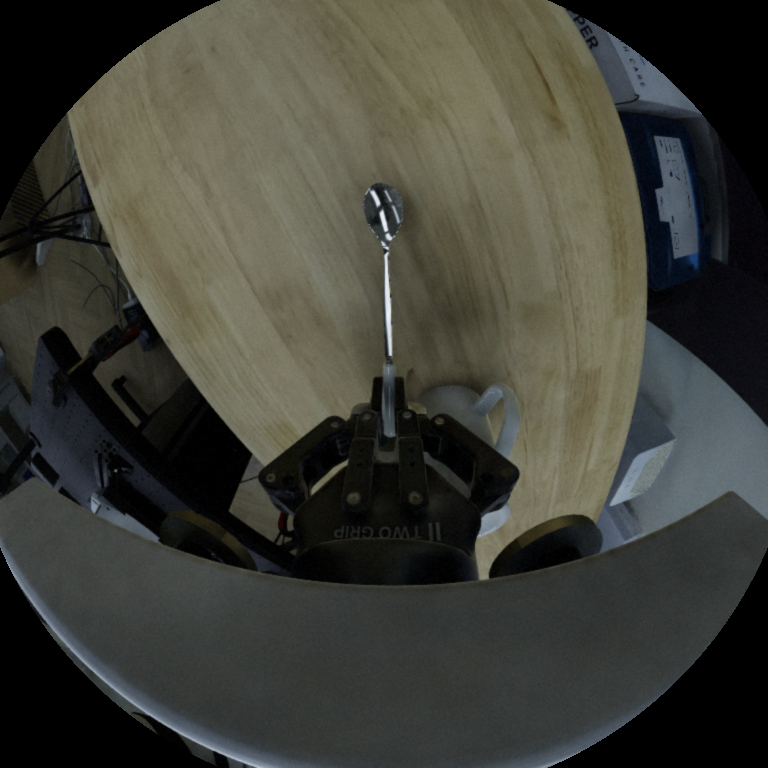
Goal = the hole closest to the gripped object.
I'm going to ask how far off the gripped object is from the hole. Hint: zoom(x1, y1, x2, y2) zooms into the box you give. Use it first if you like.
zoom(330, 360, 430, 460)
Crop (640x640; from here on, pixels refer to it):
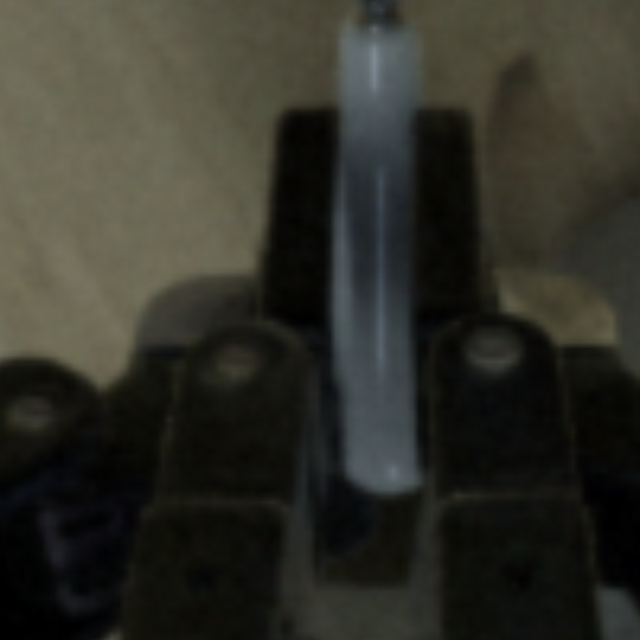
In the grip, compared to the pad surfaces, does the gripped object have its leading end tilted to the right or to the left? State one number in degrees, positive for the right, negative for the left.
-1
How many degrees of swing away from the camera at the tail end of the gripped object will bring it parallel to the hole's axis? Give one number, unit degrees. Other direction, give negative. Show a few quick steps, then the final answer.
Leading end at (387, 485)
50 mm back along its center line: (380, 117)
If it were straight, that would be at (340, 148)
The difference has a component of 28.7 px further from the camera
At about 5.15 px/mm, that's 28.7 / 5.15 = 5.6 mm
Its tail end leans asin(5.6 / 50) = 6° that way, so its leading end points nearer to the camera
Final answer: -6
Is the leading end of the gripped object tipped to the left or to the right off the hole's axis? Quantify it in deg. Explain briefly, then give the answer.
Leading end at (387, 485)
50 mm back along its center line: (380, 117)
If it were straight, that would be at (340, 148)
The difference has a component of 45.9 px to the right
At about 9.33 px/mm, that's 45.9 / 9.33 = 4.9 mm
Its tail end leans asin(4.9 / 50) = 6° that way, so its leading end points to the left
Final answer: left, 6°
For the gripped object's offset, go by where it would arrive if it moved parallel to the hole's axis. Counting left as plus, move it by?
9.2 mm
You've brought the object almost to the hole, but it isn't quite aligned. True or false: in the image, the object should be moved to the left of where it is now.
True
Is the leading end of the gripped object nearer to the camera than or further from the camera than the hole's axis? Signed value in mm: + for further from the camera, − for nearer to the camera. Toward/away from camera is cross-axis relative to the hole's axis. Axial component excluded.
1.2
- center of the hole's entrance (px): (317, 519)
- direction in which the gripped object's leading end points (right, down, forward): [0.03, 0.89, 0.46]
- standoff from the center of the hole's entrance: 2.8 mm
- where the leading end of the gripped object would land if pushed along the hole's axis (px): (390, 501)
